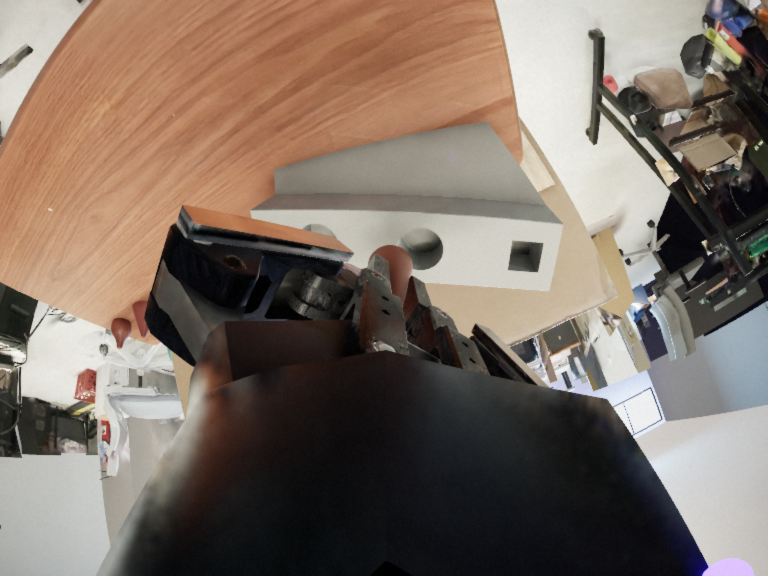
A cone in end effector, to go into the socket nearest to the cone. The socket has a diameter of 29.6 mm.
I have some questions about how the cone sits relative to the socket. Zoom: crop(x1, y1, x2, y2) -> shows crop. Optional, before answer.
crop(310, 150, 500, 340)
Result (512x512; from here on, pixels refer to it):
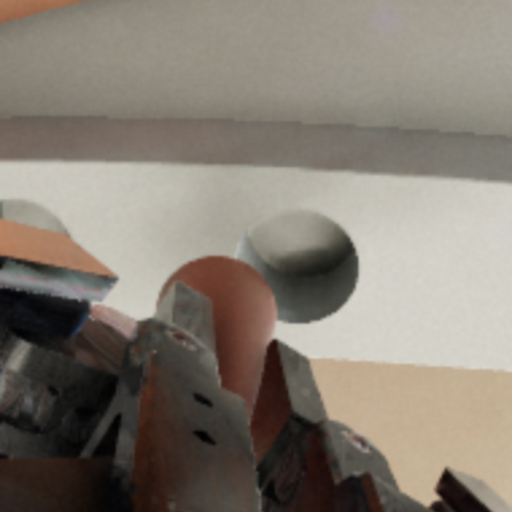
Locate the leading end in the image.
(216, 315)
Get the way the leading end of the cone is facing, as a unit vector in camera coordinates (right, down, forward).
[0.00, -0.32, 0.95]
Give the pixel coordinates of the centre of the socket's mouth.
(296, 267)
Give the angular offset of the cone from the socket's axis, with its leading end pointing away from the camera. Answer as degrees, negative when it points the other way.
13.3
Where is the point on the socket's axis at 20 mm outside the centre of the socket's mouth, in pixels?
(290, 304)
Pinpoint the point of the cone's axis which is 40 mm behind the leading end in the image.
(220, 378)
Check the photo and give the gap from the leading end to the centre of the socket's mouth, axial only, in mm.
33.9 mm
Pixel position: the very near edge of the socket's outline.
(311, 210)
